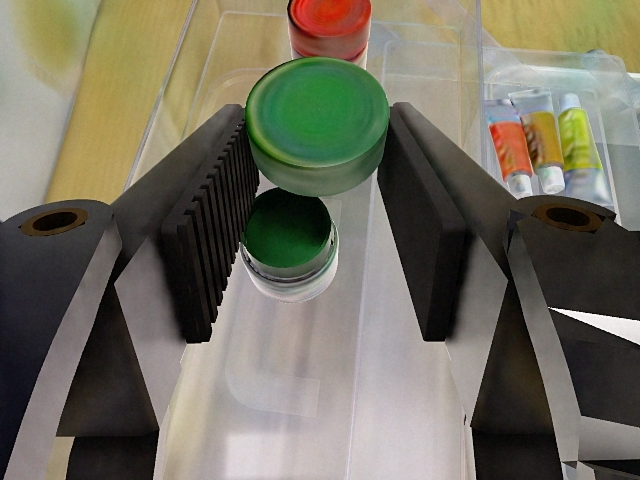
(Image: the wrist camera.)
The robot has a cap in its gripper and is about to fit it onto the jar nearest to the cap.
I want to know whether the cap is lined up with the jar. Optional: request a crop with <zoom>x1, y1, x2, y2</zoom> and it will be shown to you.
<zoom>170, 50, 440, 320</zoom>
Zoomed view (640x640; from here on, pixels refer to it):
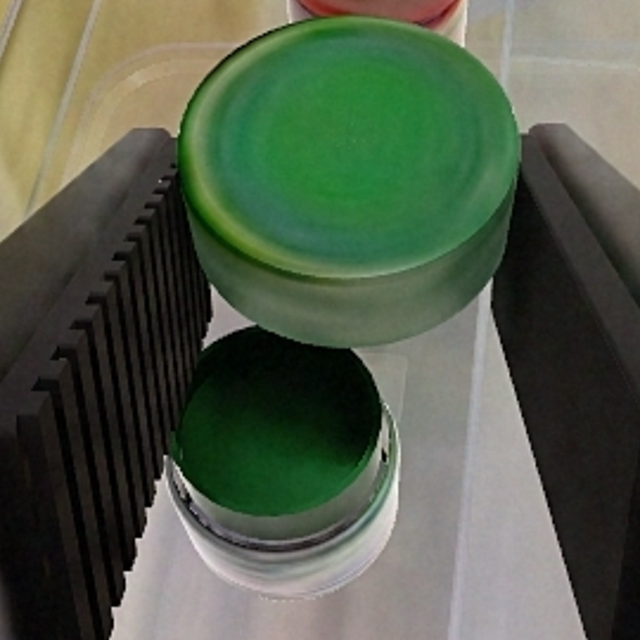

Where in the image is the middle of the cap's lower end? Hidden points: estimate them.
[350, 213]

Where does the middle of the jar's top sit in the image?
[273, 415]

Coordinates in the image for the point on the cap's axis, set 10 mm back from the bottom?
[348, 148]

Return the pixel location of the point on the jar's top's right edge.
[381, 402]

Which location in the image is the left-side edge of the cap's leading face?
[192, 231]

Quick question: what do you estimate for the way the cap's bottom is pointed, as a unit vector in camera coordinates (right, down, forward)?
[0.02, 0.43, 0.90]

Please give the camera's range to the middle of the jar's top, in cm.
13.1 cm

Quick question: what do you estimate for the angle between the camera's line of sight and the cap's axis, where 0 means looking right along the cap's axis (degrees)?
39

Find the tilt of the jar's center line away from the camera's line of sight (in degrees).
27

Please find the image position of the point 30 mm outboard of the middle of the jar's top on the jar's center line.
[245, 284]

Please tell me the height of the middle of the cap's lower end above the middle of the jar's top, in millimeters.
29.4

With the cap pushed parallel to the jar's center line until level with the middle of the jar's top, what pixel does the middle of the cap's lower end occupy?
[356, 353]

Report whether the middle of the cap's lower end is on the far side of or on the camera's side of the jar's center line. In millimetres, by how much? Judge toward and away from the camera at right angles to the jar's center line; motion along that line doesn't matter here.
7.8 mm to the far side

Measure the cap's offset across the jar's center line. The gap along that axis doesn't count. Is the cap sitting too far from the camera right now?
Yes

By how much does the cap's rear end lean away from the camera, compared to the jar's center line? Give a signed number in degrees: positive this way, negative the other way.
1

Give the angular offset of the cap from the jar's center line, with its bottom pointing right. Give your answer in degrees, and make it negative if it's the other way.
0

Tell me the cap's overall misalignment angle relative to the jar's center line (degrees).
1
